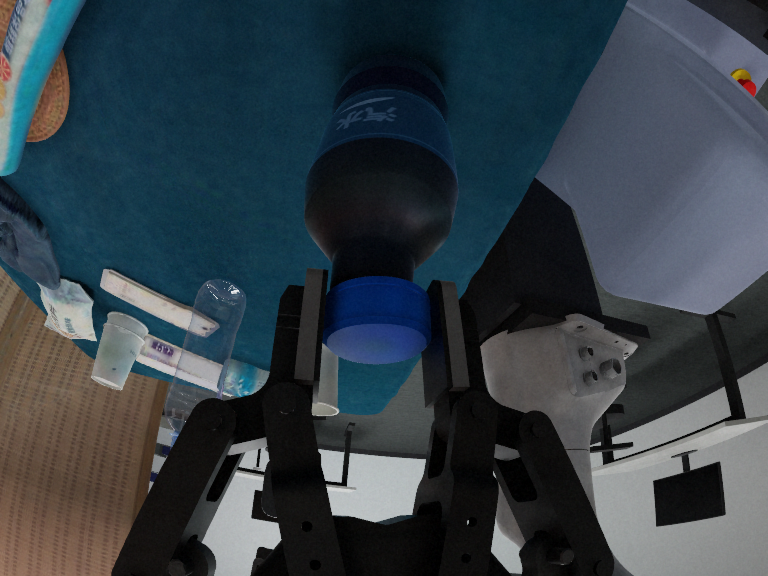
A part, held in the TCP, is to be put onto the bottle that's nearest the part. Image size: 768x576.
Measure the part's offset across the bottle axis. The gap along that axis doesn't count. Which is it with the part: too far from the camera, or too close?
Too close to the camera, 2 mm.
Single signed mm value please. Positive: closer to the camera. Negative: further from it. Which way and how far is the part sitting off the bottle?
2
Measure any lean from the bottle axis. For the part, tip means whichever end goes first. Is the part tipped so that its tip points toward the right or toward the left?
Its tip points toward the left.
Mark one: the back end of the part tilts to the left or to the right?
right
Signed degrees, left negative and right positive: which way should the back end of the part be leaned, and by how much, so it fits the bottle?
-5°
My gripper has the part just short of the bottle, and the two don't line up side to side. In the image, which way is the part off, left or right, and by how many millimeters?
Right, 2 mm
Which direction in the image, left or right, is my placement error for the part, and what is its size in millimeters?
Right, 2 mm
